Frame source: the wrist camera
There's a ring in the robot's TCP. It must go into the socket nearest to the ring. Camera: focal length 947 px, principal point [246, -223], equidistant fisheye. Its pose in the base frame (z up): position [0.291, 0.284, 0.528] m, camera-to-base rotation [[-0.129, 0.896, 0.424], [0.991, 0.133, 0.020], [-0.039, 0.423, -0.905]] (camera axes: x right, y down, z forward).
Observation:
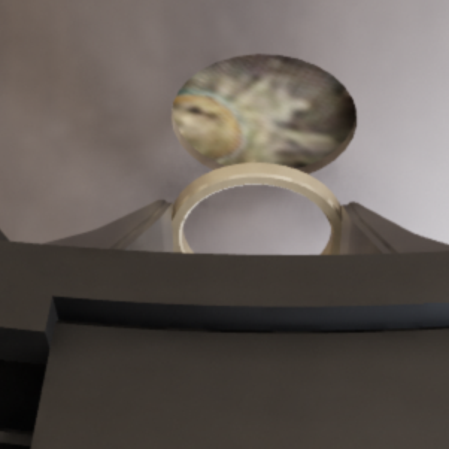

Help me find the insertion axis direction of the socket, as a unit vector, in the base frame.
[0.00, 0.00, -1.00]
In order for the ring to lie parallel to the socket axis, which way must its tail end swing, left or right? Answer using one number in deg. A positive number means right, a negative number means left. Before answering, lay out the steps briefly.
Leading end at [257, 228]
10 mm back along its center line: [256, 267]
If it were straight, that would be at [255, 273]
The difference has a component of 0.7 px right
At about 6.09 px/mm, that's 0.7 / 6.09 = 0.1 mm
Its tail end leans asin(0.1 / 10) = 1° that way, so its leading end points left
Answer: -1
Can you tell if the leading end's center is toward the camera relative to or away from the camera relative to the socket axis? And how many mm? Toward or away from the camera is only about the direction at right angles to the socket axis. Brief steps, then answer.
Leading end at [257, 228], socket at [264, 122]
Gap along the axis ≈ 7.1 mm
Pushed straight in, it lands at [258, 197]
Its miss has a component of 75.3 px away from the camera
Scale that way ≈ 3.8 px/mm
Offset = 75.3 / 3.8 = 19.8 mm
Answer: Away, 19.8 mm
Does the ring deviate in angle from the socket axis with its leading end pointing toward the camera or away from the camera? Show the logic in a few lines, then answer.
Leading end at [257, 228]
10 mm back along its center line: [256, 267]
If it were straight, that would be at [255, 273]
The difference has a component of 5.4 px toward the camera
At about 3.35 px/mm, that's 5.4 / 3.35 = 1.6 mm
Its tail end leans asin(1.6 / 10) = 9° that way, so its leading end points away from the camera
Answer: Away
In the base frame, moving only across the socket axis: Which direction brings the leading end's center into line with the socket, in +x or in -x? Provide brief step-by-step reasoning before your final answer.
Move right ≈ 0.5 mm, along [-0.12, 0.99, 0.00]
Move away from the camera ≈ -19.8 mm, along [0.99, 0.12, 0.00]
x: 0.5 × -0.12 + -19.8 × 0.99 = -19.7 mm
Answer: -x
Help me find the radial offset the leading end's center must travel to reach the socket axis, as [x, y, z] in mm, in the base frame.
[-19.8, -1.8, 0.0]
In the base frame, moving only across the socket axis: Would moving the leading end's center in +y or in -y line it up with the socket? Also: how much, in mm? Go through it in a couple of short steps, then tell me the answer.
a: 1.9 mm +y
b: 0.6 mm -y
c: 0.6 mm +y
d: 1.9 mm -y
Move right ≈ 0.5 mm, along [-0.12, 0.99, 0.00]
Move away from the camera ≈ -19.8 mm, along [0.99, 0.12, 0.00]
y: 0.5 × 0.99 + -19.8 × 0.12 = -1.9 mm
Answer: d
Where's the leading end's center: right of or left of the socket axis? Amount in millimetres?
Left, 0.5 mm
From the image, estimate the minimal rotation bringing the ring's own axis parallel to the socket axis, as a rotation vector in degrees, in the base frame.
[0, 9, 0]
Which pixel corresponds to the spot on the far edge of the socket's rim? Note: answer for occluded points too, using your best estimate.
[261, 181]
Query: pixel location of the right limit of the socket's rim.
[357, 124]
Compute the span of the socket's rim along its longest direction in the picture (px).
185 px
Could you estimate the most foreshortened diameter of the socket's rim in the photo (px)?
126 px
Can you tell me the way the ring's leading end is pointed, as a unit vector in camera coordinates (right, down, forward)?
[0.02, -0.27, 0.96]
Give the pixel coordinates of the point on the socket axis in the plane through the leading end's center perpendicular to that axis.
[263, 153]
